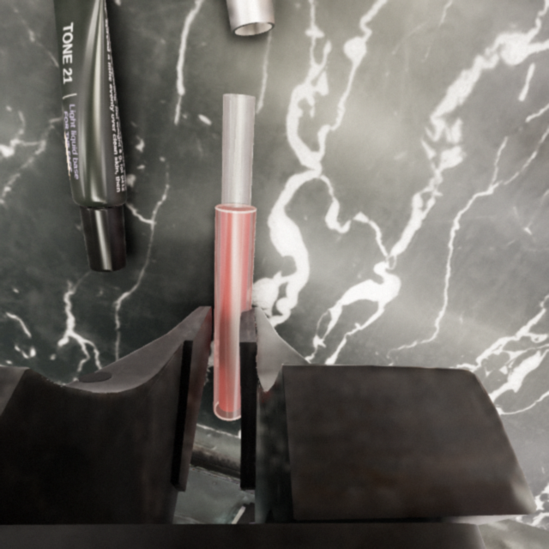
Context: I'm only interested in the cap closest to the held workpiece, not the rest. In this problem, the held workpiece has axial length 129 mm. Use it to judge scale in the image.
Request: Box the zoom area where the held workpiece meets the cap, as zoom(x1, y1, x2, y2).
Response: zoom(90, 0, 310, 220)
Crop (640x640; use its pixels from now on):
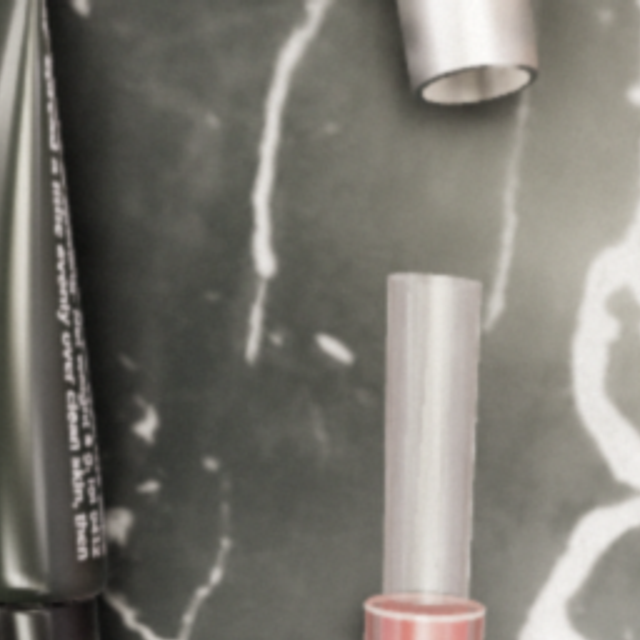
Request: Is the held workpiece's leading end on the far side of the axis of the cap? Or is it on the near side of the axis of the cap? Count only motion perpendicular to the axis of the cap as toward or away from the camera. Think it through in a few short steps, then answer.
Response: Leading end at x=434, y=279, cap at x=476, y=86
Gap along the axis ≈ 18.3 mm
Pushed straight in, it lands at x=404, y=91
Its miss has a component of 6.3 px to the near side
Scale that way ≈ 2.65 px/mm
Offset = 6.3 / 2.65 = 2.4 mm
Answer: Near side
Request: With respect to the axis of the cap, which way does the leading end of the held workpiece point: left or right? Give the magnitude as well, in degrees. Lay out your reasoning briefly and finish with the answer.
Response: Leading end at x=434, y=279
30 mm back along its center line: x=426, y=549
If it were straight, that would be at x=478, y=547
The difference has a component of 51.5 px left
At about 8.09 px/mm, that's 51.5 / 8.09 = 6.4 mm
Its rear end leans asin(6.4 / 30) = 12° that way, so its leading end points right
Answer: 12° right
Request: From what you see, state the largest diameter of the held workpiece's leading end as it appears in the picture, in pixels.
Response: 94
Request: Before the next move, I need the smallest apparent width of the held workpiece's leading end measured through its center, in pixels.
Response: 10
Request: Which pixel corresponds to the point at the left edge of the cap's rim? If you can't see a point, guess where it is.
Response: x=421, y=94
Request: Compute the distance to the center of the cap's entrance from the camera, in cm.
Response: 13.8 cm
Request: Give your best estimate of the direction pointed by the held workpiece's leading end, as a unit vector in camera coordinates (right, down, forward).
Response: [0.07, -0.93, -0.35]
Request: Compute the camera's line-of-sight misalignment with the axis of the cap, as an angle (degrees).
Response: 77
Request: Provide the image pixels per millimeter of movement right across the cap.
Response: 9.2
